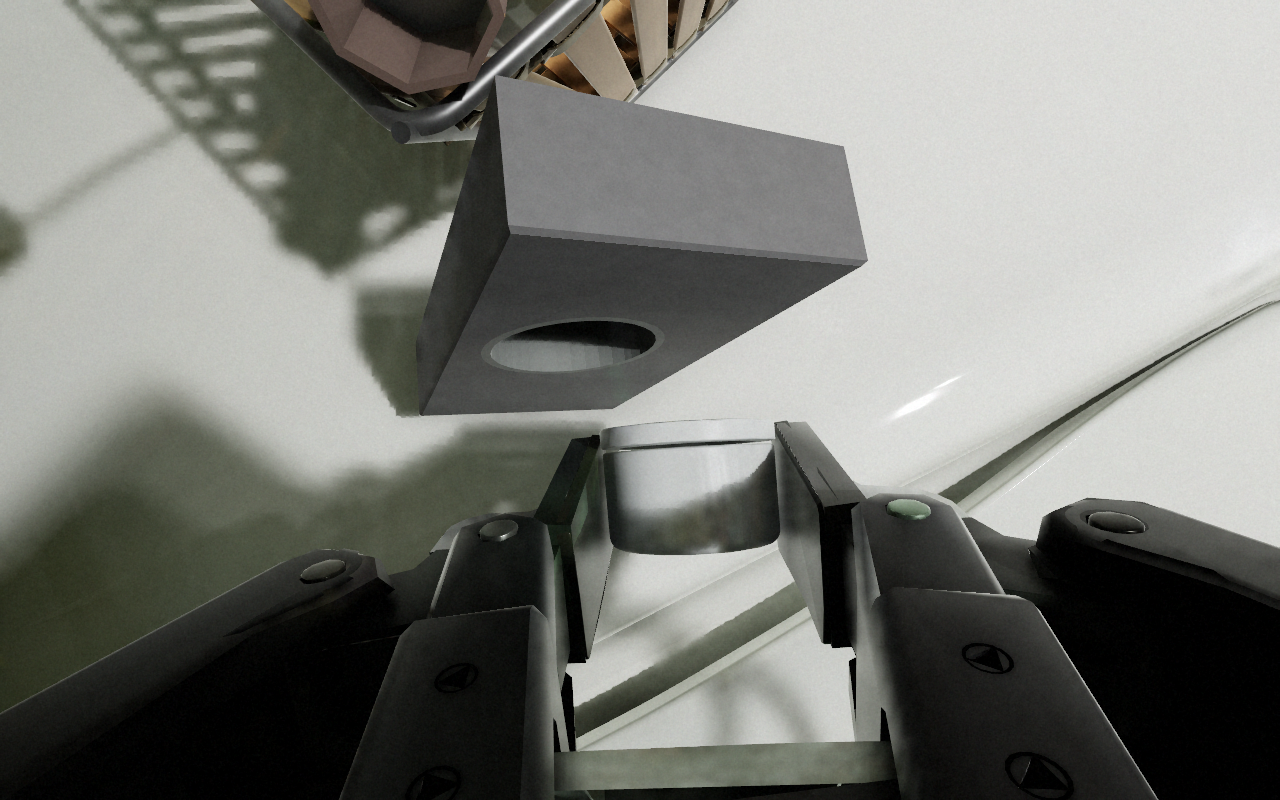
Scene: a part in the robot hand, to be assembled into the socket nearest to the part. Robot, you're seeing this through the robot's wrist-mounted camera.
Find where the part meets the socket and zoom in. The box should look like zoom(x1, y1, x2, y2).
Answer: zoom(370, 10, 1020, 660)
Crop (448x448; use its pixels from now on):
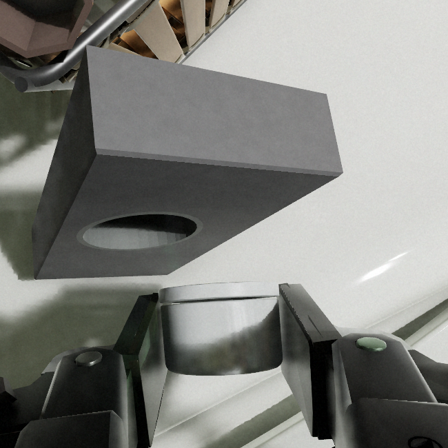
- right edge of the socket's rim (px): [197, 227]

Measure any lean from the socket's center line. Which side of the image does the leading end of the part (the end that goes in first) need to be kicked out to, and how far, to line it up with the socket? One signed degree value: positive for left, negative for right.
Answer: 4°

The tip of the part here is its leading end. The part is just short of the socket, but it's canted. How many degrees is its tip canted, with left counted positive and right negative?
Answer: -4°

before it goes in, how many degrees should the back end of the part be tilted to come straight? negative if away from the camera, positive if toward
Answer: +5°
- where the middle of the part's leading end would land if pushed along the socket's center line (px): [207, 217]

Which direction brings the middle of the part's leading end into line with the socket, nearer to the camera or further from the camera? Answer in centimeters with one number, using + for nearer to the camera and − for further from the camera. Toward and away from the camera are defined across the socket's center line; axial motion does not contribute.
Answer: -0.74

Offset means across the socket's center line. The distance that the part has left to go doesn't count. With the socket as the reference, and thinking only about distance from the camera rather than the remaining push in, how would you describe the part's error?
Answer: Closer to the camera than the target
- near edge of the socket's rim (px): [133, 215]
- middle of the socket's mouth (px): [140, 233]
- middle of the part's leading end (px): [217, 286]
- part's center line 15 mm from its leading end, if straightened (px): [225, 345]
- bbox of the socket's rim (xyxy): [83, 214, 196, 249]
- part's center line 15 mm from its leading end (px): [221, 345]
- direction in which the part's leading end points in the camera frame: [-0.06, -0.99, 0.11]
